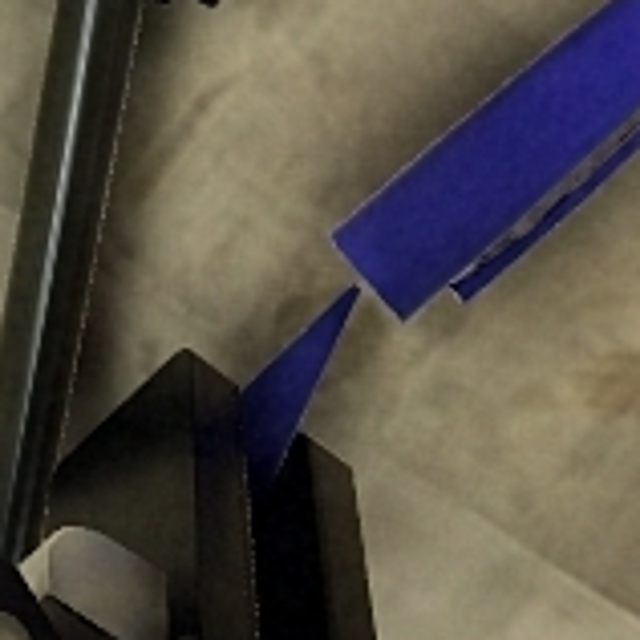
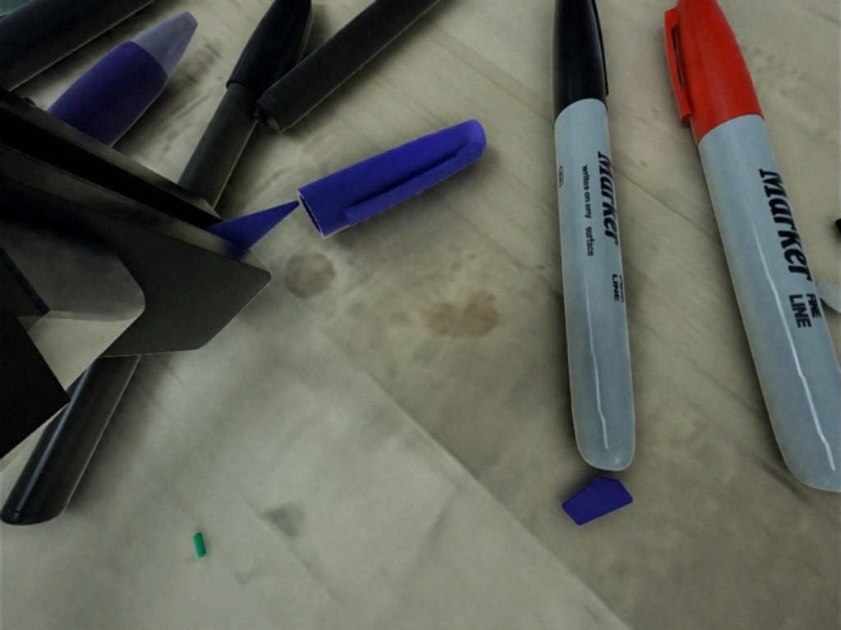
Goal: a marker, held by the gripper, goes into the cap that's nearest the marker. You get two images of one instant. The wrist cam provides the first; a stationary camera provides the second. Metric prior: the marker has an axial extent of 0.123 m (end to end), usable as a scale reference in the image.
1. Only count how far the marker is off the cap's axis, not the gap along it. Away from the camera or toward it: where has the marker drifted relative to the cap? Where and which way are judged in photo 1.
Toward it

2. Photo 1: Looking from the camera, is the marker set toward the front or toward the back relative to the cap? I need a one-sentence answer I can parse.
It is set toward the front.

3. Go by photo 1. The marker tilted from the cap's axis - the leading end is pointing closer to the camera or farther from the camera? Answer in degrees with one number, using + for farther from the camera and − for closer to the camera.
1

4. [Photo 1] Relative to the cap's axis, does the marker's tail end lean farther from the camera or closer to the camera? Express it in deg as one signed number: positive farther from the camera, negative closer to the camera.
-1
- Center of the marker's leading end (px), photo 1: (356, 286)
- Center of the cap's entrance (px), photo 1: (365, 279)
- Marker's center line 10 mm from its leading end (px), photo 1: (297, 369)
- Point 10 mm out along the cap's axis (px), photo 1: (291, 344)
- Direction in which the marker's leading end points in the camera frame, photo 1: [0.60, -0.79, 0.13]
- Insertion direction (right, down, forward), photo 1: [0.76, -0.65, 0.07]
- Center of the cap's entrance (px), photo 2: (310, 214)
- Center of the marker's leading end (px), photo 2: (298, 202)
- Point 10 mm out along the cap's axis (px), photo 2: (269, 233)
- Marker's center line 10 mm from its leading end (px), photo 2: (257, 225)
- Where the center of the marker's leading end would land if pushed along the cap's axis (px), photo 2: (303, 200)
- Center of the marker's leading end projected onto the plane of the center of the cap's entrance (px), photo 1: (365, 279)
